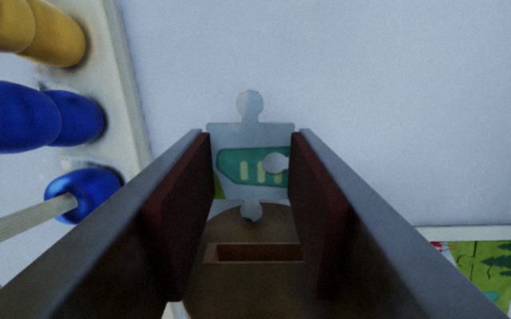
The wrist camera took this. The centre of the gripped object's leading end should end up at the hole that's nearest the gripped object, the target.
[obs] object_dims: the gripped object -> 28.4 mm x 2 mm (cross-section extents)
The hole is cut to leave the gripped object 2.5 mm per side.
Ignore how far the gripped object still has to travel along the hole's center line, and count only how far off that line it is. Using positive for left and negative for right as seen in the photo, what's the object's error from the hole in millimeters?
+5 mm
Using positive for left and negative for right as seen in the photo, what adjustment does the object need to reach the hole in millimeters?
-5 mm
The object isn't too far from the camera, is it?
Yes, it is.
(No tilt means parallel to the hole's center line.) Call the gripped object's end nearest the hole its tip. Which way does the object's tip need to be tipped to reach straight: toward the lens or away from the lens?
Away from the lens, by 2°.
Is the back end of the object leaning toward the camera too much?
No
